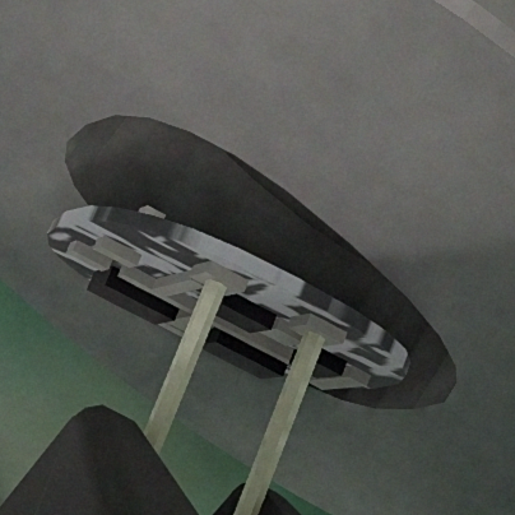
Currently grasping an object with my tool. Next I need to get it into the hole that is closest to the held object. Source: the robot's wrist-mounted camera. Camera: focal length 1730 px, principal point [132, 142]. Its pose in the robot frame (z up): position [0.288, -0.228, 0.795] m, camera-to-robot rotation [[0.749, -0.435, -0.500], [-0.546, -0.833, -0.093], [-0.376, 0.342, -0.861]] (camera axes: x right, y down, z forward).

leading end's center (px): [235, 277]
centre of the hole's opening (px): [252, 270]
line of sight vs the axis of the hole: 69°
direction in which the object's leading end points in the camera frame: [0.38, -0.87, 0.31]
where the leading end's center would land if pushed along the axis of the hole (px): [249, 256]

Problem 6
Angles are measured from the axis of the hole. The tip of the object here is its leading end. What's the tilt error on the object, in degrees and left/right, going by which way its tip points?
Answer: 12° left

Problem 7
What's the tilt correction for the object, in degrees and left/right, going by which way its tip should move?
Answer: 12° right

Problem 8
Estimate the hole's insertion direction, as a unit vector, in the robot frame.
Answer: [0.55, 0.27, -0.79]

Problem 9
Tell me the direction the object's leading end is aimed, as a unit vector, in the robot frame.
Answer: [0.51, 0.49, -0.71]

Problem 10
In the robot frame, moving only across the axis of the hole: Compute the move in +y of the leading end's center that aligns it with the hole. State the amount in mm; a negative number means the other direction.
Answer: -1

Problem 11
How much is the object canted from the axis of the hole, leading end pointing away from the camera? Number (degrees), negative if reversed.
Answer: -5

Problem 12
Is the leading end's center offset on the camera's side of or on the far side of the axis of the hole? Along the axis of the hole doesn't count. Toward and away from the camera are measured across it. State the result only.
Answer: camera's side

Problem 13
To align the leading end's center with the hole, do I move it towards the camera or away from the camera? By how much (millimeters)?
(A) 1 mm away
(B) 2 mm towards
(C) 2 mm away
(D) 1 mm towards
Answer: C

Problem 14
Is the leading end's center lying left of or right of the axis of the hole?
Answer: left
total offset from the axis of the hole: 2 mm
